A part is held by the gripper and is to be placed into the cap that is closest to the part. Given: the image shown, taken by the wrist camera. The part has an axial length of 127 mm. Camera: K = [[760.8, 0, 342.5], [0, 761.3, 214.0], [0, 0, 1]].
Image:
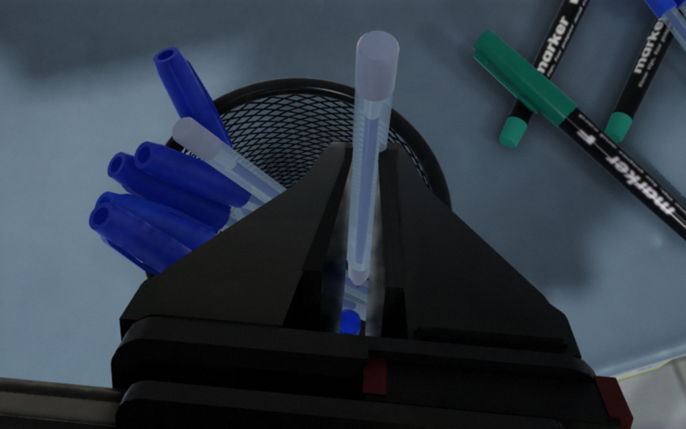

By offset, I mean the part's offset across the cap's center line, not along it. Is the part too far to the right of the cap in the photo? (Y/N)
Y
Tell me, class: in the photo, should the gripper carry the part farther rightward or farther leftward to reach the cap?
It should carry it farther leftward.
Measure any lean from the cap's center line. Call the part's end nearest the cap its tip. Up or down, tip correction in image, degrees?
Up 5°
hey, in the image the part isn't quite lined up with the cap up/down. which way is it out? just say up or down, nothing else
up
